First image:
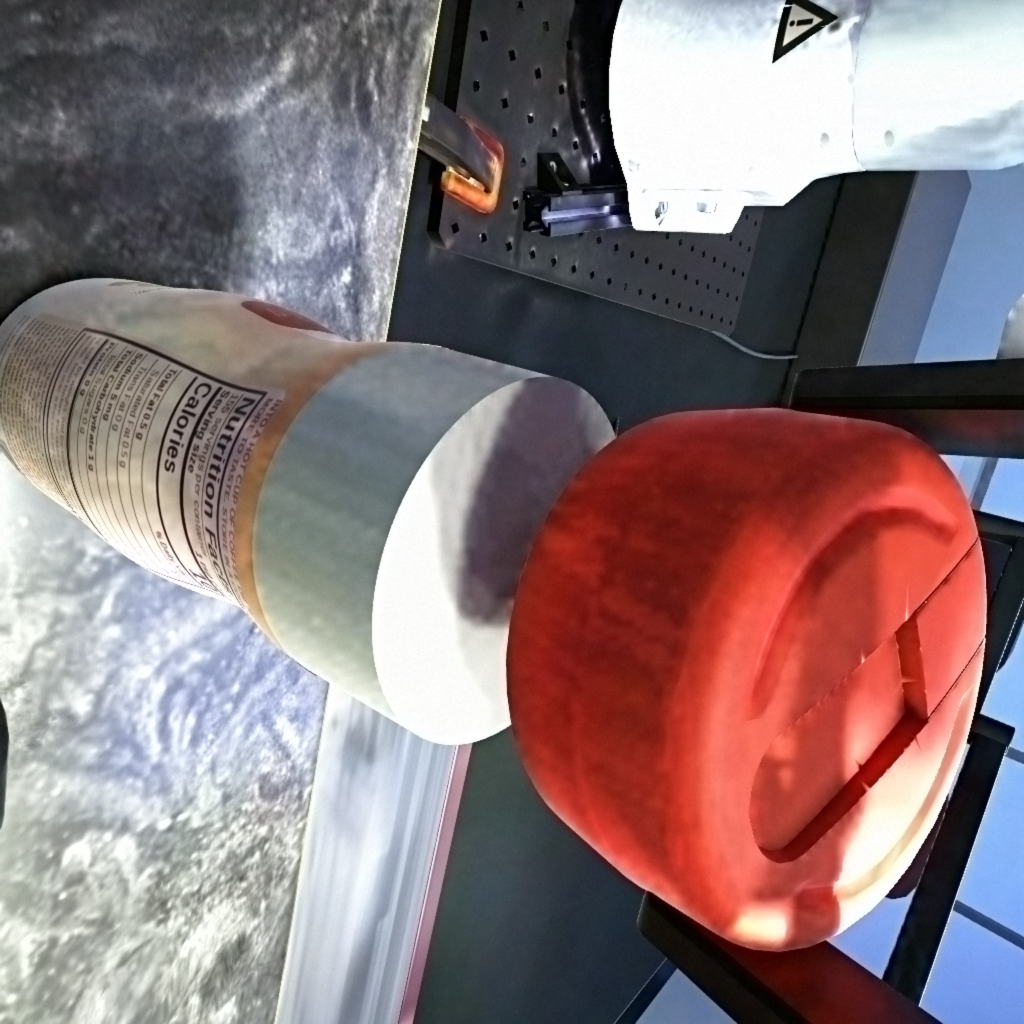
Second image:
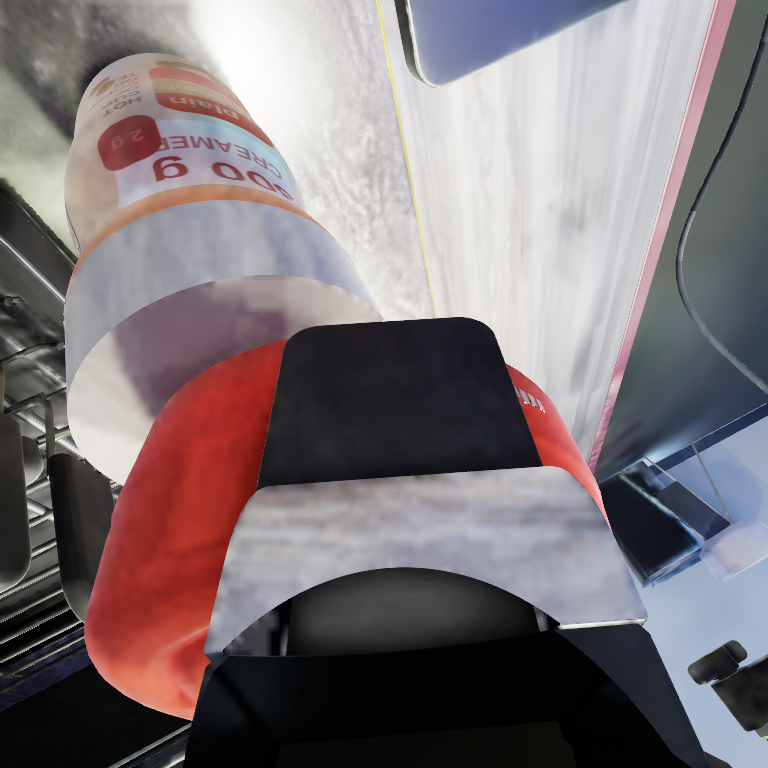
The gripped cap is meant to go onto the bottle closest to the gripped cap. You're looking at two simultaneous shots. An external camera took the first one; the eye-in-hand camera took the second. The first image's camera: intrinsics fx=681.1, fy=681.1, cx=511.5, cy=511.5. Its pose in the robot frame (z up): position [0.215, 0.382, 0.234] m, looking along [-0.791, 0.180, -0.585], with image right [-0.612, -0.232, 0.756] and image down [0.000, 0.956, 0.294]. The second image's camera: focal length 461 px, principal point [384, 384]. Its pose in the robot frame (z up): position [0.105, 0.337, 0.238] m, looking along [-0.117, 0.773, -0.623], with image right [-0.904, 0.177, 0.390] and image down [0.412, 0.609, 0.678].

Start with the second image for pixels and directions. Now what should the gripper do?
Swing the gripped cap's rear end 19 deg to the right and 7 deg further from the camera, pivoting on its leading end. Shift the gripped cap 14 mm to the left and 2 mm nearer to the camera. Then guide it straight on.
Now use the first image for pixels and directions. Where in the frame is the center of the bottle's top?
[525, 567]
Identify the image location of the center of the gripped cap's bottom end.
[685, 632]
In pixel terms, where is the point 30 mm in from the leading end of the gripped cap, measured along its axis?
[859, 696]
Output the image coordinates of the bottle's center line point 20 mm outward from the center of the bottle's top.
[623, 610]
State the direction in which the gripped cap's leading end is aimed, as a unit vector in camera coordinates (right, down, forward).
[-0.56, -0.13, 0.82]
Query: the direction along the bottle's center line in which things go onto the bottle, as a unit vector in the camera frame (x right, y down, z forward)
[-0.76, -0.29, 0.58]
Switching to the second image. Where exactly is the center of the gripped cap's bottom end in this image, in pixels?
[363, 485]
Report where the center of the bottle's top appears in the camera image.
[258, 409]
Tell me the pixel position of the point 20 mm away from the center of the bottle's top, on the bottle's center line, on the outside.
[281, 485]
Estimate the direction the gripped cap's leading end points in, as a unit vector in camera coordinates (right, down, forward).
[-0.06, -0.67, 0.74]
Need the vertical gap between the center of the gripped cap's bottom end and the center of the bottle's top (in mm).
26 mm
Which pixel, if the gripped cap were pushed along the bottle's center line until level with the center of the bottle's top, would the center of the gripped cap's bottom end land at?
[322, 392]
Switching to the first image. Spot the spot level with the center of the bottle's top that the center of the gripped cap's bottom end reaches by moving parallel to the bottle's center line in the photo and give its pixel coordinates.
[564, 579]
